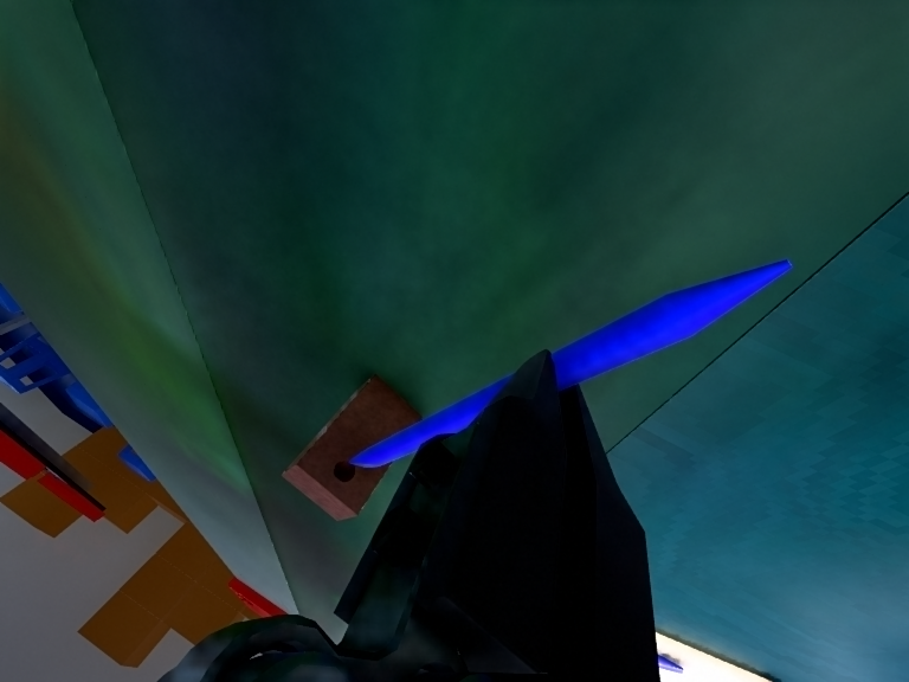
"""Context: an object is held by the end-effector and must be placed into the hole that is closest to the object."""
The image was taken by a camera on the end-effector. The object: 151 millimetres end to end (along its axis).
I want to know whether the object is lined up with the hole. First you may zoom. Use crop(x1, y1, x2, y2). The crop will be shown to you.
crop(290, 420, 410, 540)
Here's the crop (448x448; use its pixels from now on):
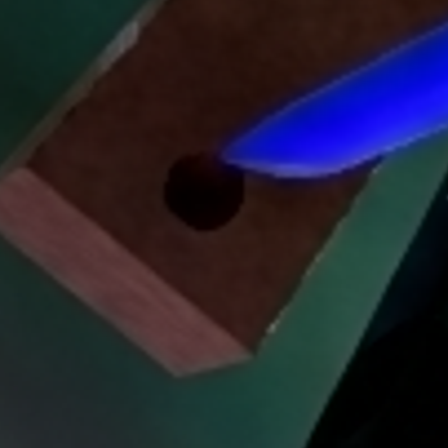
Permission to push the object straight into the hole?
No. Move the object 2.4 mm towards the camera. Then push it straight in.
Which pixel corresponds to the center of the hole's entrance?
(205, 188)
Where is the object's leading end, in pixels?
(252, 166)
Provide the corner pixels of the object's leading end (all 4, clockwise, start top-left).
(219, 151), (287, 169), (284, 180), (216, 162)
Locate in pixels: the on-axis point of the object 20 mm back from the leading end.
(331, 129)
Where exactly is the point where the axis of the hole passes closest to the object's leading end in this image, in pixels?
(233, 174)
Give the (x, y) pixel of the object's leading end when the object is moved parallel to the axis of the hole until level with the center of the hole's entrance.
(223, 180)
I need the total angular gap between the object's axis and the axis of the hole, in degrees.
1
